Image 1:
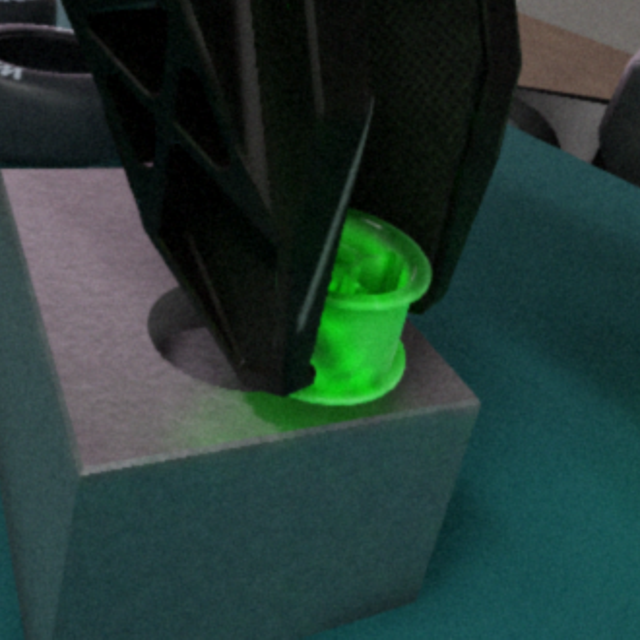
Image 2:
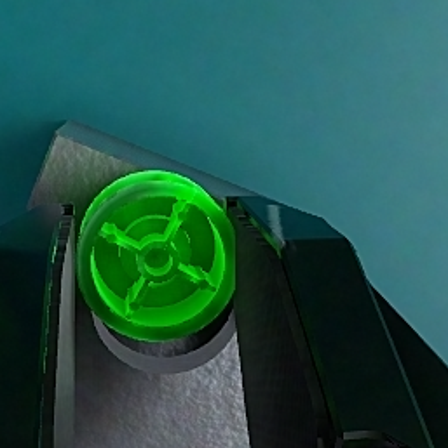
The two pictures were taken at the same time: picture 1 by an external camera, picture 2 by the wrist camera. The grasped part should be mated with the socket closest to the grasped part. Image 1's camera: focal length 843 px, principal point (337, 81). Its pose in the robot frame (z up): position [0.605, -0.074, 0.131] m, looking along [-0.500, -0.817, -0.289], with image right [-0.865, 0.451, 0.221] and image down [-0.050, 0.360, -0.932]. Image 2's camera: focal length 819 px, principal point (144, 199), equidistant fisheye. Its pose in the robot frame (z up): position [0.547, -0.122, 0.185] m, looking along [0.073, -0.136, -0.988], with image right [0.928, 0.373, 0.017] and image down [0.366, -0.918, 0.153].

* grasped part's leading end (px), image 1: (316, 343)
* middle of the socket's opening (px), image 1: (240, 329)
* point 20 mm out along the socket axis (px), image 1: (273, 178)
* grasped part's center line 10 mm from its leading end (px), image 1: (335, 267)
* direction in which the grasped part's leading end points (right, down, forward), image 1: [-0.22, 0.92, 0.32]
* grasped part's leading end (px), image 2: (153, 244)
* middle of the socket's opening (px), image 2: (167, 304)
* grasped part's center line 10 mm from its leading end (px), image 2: (157, 259)
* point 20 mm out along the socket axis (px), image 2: (174, 350)
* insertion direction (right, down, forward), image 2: [-0.02, -0.15, 0.99]
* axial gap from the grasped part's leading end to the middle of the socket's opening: 3.4 mm
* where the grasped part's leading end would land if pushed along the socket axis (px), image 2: (152, 239)
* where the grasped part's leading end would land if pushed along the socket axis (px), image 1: (310, 367)

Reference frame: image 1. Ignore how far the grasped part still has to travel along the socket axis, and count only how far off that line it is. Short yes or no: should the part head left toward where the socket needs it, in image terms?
Yes

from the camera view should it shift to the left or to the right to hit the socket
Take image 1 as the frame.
to the left

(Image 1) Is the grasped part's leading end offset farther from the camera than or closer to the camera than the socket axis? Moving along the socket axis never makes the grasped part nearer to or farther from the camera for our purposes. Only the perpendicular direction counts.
closer

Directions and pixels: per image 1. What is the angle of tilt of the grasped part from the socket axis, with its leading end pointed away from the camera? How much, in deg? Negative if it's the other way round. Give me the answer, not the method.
2

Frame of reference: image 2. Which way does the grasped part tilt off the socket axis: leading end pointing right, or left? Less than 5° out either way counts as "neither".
neither

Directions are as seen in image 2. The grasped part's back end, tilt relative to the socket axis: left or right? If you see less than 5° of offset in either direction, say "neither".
neither
